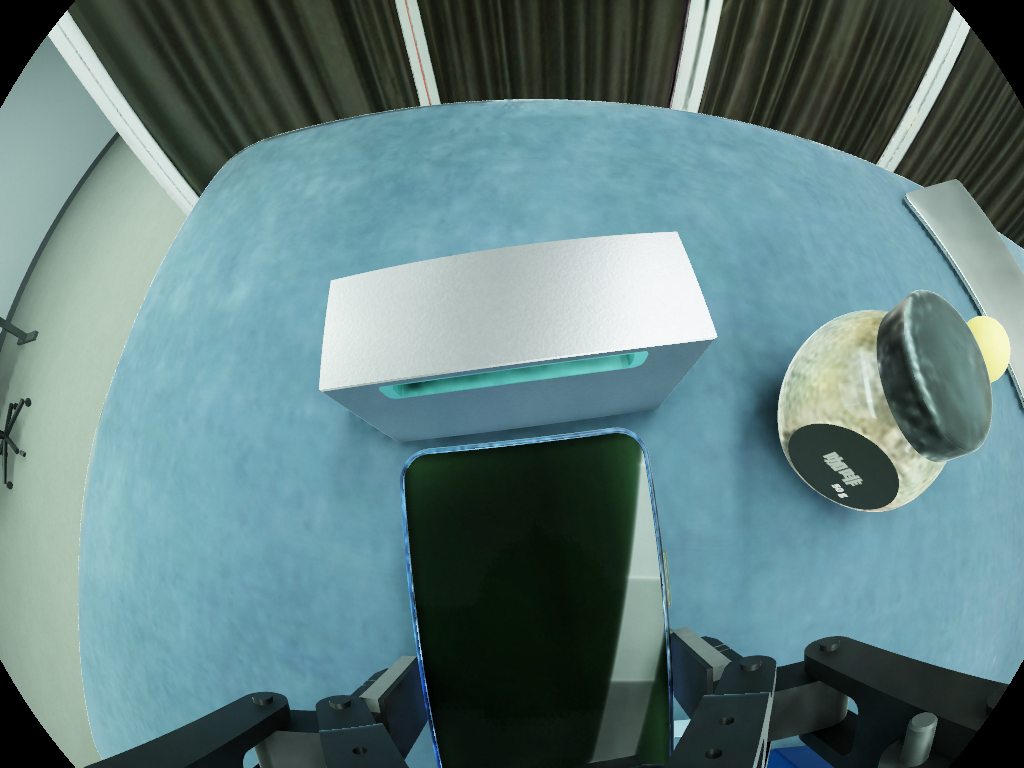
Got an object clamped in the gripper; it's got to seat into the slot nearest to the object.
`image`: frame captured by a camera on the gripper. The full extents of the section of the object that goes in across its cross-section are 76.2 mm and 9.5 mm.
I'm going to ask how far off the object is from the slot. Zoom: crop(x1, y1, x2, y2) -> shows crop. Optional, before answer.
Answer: crop(220, 158, 830, 768)
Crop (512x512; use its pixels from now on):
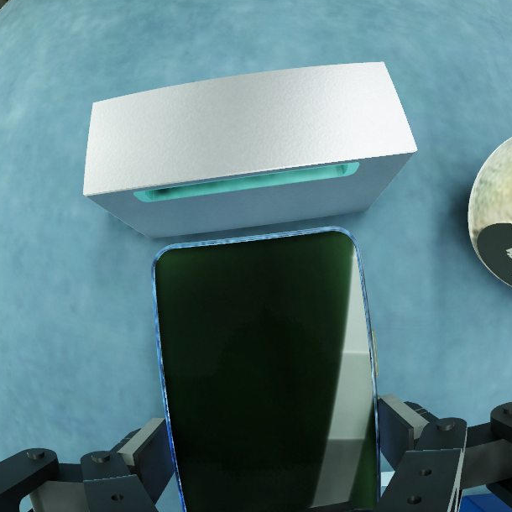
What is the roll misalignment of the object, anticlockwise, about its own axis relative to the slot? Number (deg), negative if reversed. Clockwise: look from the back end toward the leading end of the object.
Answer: -1
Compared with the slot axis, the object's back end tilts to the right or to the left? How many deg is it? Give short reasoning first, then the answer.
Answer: Leading end at (251, 237)
50 mm back along its center line: (266, 374)
If it were straight, that would be at (267, 374)
The difference has a component of 1.0 px to the left
At about 2.89 px/mm, that's 1.0 / 2.89 = 0.3 mm
Its back end leans asin(0.3 / 50) = 0° that way
=> 0 degrees
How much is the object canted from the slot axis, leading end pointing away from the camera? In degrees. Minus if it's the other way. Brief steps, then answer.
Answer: If it were straight, the object would be seen about 77° from end-on
It's seen about 79° from end-on
Its back end leans 79 - 77 = 2° further from the camera, so its leading end points nearer to the camera
=> -2
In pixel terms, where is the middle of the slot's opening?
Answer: (246, 183)
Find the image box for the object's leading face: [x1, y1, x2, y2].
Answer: [160, 222, 342, 248]
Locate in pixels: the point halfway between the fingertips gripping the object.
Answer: (274, 434)
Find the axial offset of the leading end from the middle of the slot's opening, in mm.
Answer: 20.3
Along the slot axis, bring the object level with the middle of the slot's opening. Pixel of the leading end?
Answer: (245, 185)
